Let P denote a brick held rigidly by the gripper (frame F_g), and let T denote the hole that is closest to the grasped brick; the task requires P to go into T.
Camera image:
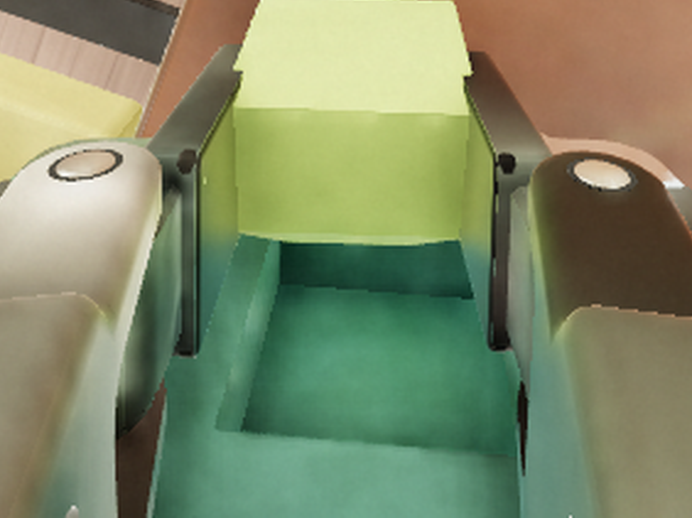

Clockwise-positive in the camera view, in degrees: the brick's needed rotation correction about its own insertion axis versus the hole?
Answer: 3.3°

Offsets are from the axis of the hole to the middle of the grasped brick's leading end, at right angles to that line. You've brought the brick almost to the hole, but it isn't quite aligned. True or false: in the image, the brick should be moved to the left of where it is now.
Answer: False

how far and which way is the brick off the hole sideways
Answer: 6.1 mm left

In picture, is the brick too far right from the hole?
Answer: No

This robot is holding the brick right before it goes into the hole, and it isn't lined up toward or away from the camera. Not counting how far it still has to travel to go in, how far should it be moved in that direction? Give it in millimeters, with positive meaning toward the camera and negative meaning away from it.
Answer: +17.9 mm

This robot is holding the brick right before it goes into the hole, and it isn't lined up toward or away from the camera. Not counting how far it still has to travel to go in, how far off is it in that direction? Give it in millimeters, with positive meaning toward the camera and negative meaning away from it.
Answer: -17.9 mm

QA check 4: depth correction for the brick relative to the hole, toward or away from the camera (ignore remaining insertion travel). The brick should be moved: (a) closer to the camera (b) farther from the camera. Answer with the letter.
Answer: a

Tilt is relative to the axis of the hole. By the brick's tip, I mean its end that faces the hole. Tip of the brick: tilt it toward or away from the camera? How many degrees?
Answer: Toward, 5.2°

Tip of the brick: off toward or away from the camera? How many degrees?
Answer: Away, 5.2°
